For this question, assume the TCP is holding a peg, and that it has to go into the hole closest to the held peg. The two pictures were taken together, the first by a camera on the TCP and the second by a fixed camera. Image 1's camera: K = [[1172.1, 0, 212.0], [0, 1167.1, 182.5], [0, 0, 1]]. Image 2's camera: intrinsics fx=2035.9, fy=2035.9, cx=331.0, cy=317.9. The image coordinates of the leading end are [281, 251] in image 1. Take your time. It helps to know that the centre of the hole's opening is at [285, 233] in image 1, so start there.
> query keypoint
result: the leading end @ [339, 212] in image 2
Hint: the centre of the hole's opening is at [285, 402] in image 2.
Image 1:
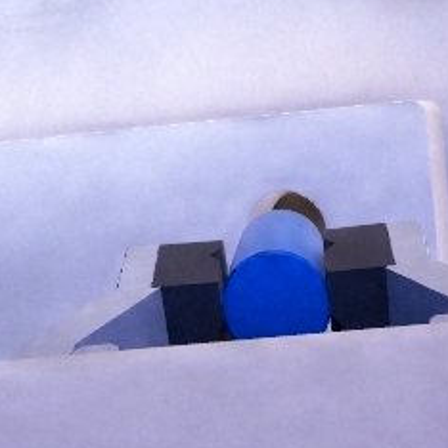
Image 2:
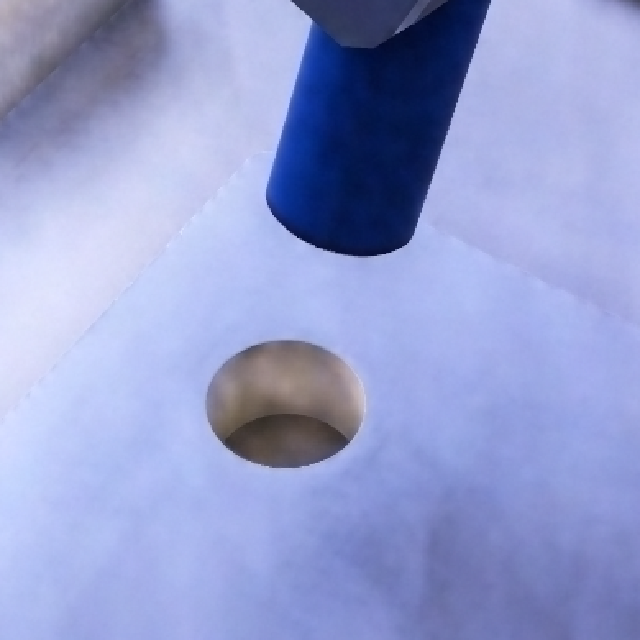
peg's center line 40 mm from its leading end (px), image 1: [277, 293]
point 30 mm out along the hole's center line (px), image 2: [284, 217]
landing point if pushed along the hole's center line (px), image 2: [336, 361]
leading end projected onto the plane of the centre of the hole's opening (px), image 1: [322, 238]

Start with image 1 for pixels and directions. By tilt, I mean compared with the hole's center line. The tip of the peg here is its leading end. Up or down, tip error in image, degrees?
Up 8°

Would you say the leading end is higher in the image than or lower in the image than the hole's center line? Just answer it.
lower

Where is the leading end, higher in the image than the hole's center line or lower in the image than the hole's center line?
lower

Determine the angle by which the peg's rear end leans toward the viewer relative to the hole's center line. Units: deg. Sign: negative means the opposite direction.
17

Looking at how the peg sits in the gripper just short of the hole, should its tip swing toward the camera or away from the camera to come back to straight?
Its tip should swing 17° toward the camera.

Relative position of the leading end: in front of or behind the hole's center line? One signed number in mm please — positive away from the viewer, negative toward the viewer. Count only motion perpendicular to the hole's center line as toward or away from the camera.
-7.2

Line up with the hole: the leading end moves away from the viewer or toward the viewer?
away
